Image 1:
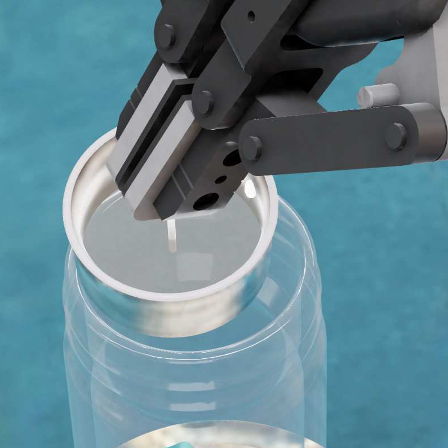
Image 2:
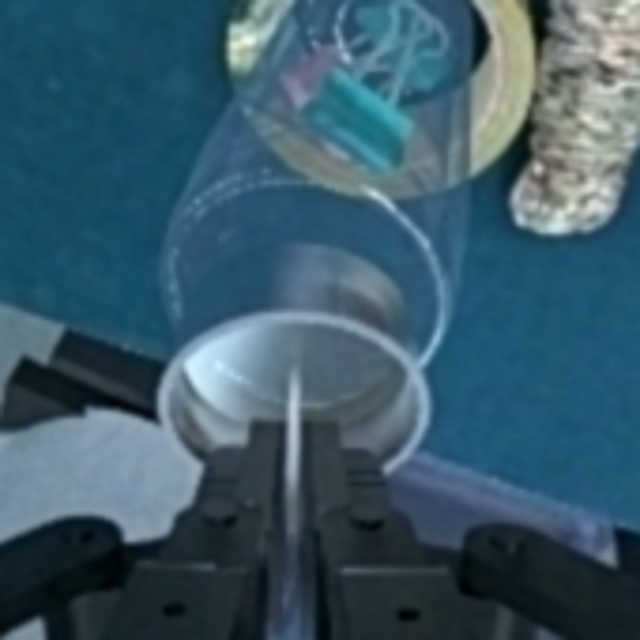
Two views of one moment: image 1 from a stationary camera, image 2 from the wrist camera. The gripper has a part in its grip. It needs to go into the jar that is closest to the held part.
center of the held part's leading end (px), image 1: [172, 250]
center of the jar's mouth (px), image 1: [190, 261]
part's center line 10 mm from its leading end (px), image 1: [171, 230]
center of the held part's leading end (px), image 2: [295, 336]
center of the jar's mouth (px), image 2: [301, 301]
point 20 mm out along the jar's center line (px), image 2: [283, 363]
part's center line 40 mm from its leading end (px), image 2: [292, 495]
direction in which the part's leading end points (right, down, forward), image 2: [0.04, -0.74, 0.67]
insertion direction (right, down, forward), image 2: [0.21, -0.68, 0.70]
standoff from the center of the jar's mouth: 6.3 mm
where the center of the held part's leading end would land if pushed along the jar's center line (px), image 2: [300, 317]
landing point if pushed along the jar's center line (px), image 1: [173, 267]
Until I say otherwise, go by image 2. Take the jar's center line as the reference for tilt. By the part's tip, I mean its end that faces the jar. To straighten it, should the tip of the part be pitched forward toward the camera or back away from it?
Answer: The tip should be pitched back away from the camera.
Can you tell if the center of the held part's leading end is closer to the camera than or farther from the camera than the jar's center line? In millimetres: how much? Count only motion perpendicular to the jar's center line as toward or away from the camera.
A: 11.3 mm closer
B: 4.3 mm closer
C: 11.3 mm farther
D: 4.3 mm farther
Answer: D
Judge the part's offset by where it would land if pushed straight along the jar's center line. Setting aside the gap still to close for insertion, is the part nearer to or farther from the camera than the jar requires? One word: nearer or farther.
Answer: farther
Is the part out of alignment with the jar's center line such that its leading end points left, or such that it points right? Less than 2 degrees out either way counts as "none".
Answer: left
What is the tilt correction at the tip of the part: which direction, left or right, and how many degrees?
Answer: Right, 10°
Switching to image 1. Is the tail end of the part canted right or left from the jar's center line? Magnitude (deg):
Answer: 0 degrees
